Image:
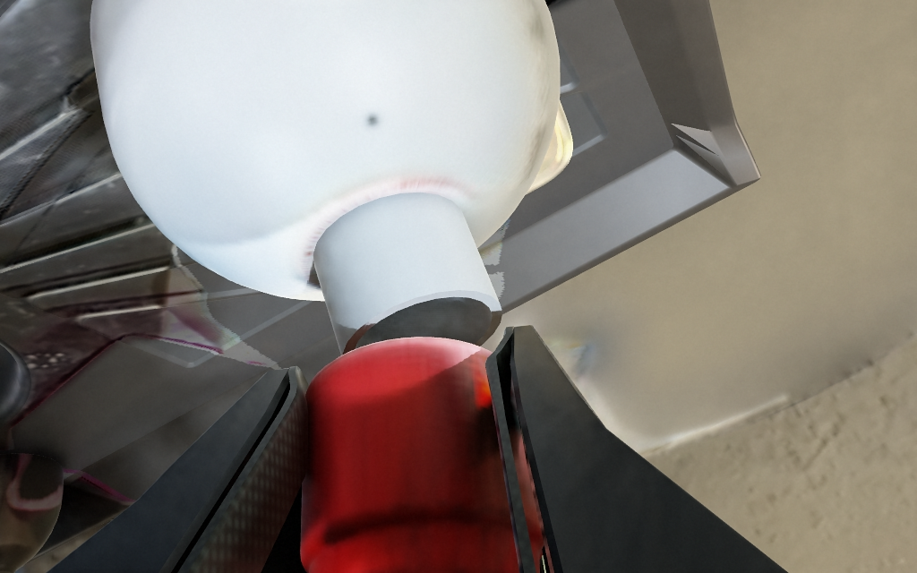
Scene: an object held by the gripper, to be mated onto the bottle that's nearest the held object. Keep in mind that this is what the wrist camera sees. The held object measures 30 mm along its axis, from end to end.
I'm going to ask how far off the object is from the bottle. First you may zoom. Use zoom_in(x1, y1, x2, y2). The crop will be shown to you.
zoom_in(150, 193, 530, 573)
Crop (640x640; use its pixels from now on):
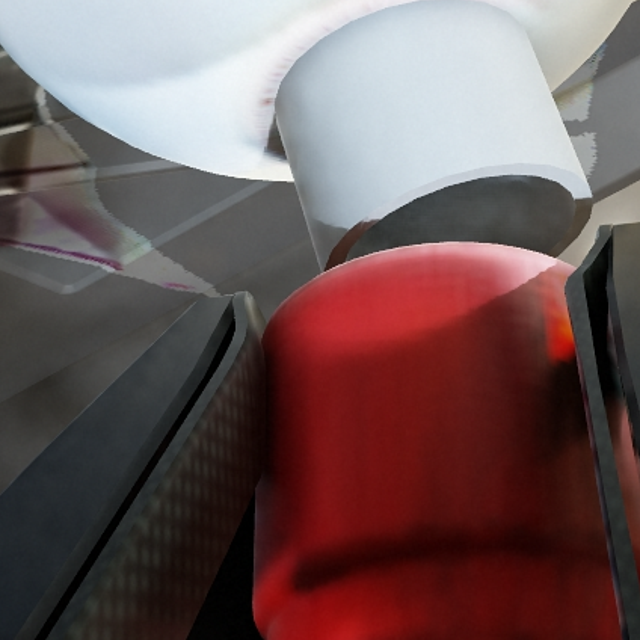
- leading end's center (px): [445, 333]
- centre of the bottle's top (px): [461, 243]
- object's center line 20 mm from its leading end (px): [459, 584]
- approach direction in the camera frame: [-0.32, -0.82, 0.48]
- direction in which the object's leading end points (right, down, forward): [-0.08, -0.80, 0.59]
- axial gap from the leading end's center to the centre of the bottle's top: 7 mm
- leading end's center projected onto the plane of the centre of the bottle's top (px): [418, 254]
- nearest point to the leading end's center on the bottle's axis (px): [488, 321]
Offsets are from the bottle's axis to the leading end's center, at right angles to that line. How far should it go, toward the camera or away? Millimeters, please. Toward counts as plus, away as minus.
-1 mm
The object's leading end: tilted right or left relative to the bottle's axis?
right
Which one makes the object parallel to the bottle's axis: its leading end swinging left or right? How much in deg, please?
left, 13°
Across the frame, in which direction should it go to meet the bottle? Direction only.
right
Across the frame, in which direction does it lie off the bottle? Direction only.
left
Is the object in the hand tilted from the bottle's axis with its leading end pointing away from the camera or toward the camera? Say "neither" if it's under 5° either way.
away
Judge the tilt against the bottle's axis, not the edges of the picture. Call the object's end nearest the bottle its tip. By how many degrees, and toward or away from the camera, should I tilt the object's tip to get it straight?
8 degrees, toward the camera.
